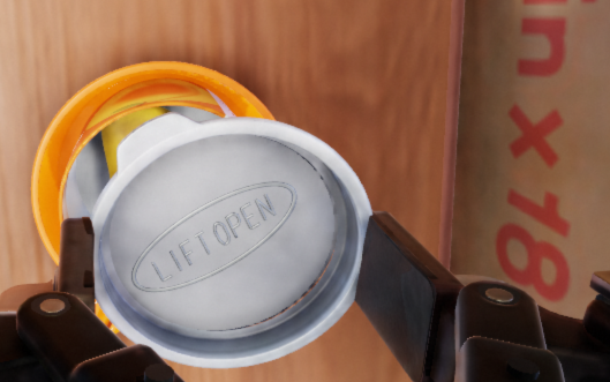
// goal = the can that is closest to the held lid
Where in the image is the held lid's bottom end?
(221, 235)
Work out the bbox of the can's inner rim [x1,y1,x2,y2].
[64, 105, 275, 306]
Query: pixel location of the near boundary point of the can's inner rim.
(140, 107)
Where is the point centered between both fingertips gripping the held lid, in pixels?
(220, 237)
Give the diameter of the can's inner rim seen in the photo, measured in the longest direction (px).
212 px
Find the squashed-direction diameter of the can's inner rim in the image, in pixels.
199 px
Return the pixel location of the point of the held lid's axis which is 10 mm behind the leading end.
(229, 257)
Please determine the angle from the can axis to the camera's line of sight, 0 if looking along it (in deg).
17.8°
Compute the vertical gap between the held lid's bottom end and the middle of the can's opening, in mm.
34.8 mm
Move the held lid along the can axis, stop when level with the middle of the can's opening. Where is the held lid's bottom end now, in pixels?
(206, 194)
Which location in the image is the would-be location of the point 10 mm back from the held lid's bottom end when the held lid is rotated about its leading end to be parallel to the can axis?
(227, 250)
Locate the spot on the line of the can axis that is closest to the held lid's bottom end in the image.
(174, 252)
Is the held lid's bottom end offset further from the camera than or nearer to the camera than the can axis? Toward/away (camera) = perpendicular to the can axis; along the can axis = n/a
nearer
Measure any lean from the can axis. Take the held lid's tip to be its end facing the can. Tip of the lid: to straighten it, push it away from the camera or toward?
Away
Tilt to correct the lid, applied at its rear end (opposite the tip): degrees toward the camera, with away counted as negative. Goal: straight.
10.7°
